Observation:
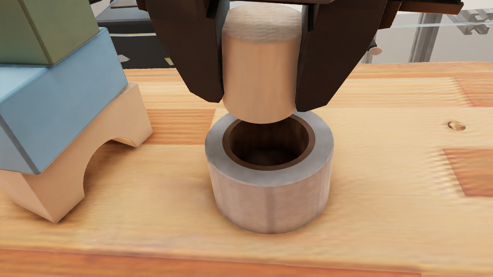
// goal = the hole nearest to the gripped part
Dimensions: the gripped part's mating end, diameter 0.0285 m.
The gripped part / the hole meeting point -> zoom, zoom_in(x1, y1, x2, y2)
zoom_in(130, 0, 400, 270)
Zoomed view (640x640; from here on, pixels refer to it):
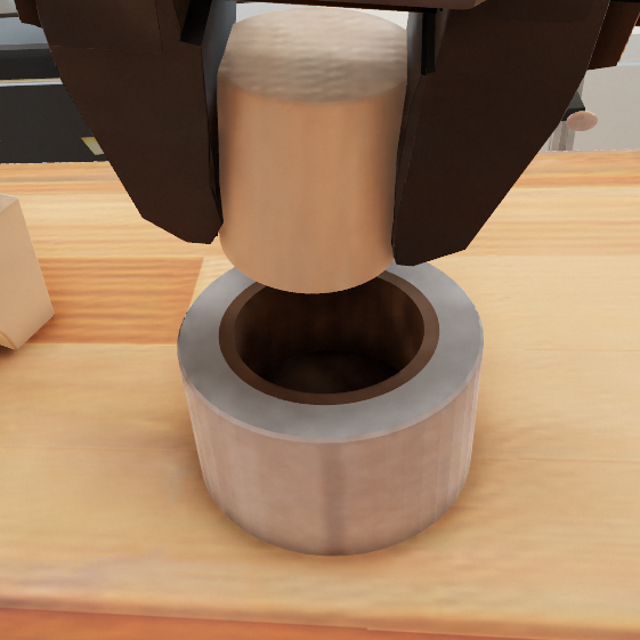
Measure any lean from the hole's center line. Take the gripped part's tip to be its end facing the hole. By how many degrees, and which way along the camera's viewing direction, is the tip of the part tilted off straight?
4° away from the camera
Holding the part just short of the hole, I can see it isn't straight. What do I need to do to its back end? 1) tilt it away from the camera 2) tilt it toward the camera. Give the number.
1
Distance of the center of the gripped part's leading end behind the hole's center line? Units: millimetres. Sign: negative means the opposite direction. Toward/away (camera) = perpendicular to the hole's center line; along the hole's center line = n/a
8
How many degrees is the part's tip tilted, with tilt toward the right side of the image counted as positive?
-4°
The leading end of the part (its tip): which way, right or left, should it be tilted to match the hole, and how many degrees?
Right, 4°
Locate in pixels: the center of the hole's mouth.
(327, 326)
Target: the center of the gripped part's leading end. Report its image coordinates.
(309, 235)
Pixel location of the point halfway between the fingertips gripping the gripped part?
(310, 194)
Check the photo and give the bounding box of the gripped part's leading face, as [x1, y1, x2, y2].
[219, 184, 400, 295]
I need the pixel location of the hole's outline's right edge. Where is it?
(424, 320)
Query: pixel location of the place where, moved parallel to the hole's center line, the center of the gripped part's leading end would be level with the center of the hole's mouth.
(313, 294)
